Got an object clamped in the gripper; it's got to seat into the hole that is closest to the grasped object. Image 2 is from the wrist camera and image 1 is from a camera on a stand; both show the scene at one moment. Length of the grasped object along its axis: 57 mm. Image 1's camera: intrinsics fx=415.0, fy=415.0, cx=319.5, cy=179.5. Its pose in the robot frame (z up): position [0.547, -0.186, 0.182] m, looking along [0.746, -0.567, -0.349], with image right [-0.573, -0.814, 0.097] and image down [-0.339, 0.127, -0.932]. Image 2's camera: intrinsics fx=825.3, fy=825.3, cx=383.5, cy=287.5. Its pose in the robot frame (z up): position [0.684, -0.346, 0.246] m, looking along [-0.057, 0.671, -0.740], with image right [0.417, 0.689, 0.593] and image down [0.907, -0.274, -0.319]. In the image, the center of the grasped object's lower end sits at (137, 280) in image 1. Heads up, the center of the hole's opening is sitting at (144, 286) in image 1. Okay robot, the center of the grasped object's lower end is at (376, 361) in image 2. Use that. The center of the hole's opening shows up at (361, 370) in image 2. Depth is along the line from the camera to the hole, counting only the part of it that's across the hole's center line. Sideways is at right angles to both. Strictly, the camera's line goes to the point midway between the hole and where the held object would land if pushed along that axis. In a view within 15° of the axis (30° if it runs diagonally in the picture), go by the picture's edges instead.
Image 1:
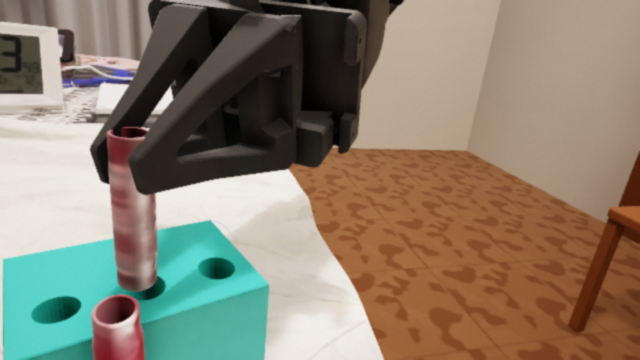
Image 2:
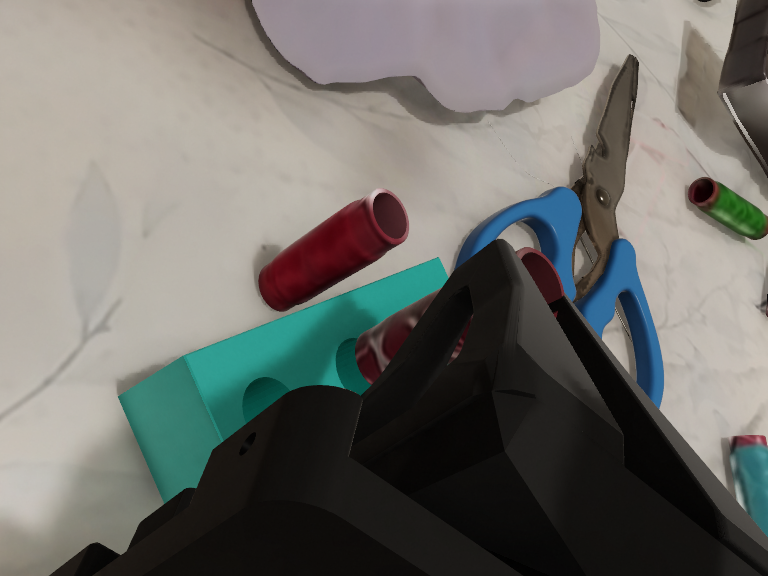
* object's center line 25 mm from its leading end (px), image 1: (134, 220)
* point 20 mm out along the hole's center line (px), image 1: (142, 240)
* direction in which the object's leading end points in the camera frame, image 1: [-0.12, 0.92, 0.36]
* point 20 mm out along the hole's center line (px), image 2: (410, 349)
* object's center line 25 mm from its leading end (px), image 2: (439, 331)
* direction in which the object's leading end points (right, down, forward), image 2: [-0.58, 0.34, 0.74]
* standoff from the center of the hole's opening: 4 mm
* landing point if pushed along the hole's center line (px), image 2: (367, 365)
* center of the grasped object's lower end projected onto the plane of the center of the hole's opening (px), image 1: (138, 289)

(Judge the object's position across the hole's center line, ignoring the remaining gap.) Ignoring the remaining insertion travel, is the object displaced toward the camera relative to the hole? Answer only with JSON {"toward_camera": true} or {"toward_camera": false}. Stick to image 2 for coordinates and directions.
{"toward_camera": false}

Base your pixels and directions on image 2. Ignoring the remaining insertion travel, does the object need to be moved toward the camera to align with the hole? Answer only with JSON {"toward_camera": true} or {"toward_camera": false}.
{"toward_camera": true}

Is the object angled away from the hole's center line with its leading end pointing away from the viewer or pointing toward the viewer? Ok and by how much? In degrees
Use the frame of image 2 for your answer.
0.4 degrees away

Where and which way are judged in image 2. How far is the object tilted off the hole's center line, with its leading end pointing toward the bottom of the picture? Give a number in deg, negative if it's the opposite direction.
1.3
